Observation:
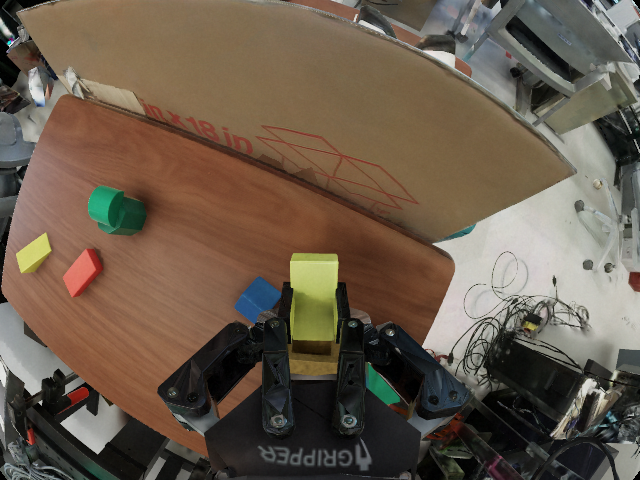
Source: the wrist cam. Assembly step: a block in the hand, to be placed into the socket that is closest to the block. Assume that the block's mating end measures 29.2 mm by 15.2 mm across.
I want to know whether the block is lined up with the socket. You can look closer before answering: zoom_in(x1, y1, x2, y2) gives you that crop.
zoom_in(180, 190, 370, 380)
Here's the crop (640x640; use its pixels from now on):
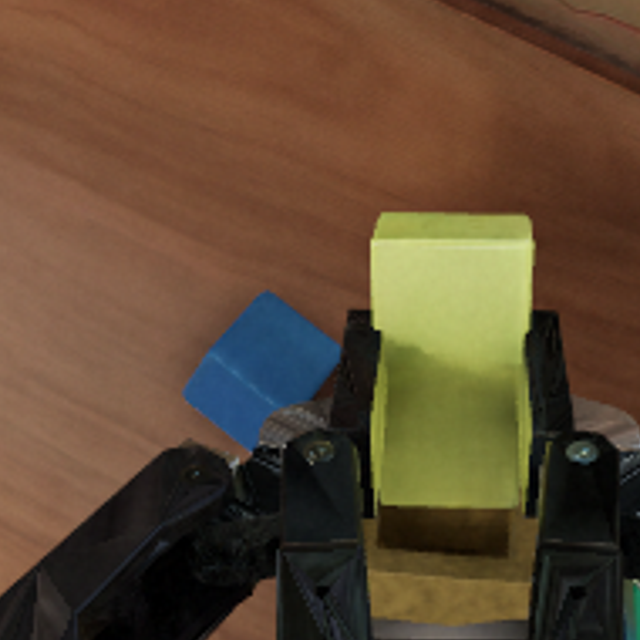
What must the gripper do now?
Tilt the block's tail end 6° right, pivoting on its leading end. Move the block 8 mm away from the camera. Then slide it straight in.
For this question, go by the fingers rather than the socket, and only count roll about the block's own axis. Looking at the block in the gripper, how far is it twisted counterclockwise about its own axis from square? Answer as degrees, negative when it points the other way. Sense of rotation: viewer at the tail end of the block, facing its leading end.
0
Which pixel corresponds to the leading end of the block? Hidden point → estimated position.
(450, 488)
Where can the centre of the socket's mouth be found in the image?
(447, 528)
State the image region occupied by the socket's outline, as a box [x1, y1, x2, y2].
[375, 497, 519, 559]
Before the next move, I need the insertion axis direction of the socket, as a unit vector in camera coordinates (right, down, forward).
[-0.12, 0.95, 0.30]
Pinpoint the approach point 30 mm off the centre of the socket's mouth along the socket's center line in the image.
(463, 423)
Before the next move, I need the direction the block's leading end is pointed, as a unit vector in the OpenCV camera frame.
[-0.02, 0.96, 0.29]
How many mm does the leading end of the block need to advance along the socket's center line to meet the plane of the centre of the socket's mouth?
18 mm
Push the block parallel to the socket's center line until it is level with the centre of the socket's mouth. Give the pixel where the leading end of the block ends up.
(441, 550)
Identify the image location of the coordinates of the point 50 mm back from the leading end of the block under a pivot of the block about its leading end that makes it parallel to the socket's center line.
(480, 278)
